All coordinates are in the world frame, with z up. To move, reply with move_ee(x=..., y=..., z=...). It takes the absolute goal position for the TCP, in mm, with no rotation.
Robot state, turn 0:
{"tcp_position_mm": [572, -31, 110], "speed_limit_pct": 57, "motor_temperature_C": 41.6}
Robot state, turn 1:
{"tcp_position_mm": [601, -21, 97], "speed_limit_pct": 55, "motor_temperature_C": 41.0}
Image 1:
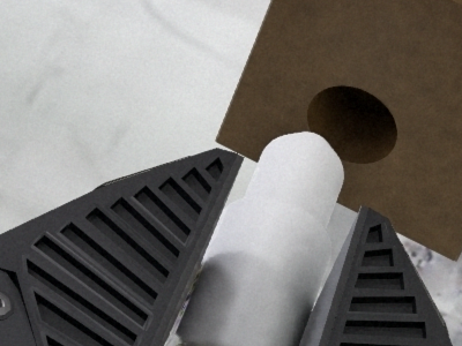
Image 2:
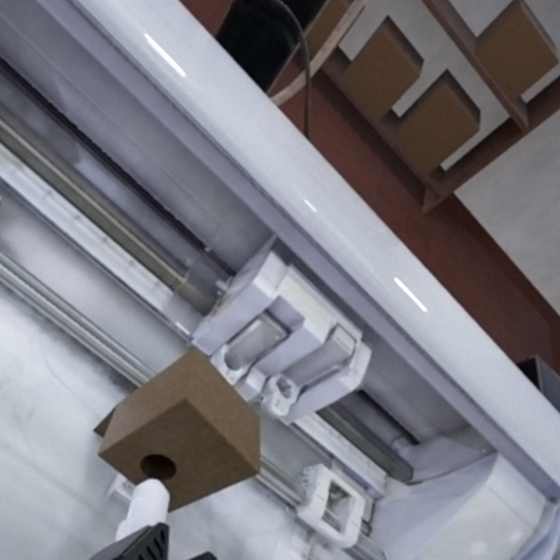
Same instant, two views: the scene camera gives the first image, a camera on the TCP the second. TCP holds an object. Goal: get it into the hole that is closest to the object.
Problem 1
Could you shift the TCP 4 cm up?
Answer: move_ee(x=601, y=-21, z=137)
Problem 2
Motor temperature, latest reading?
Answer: 41.0 C
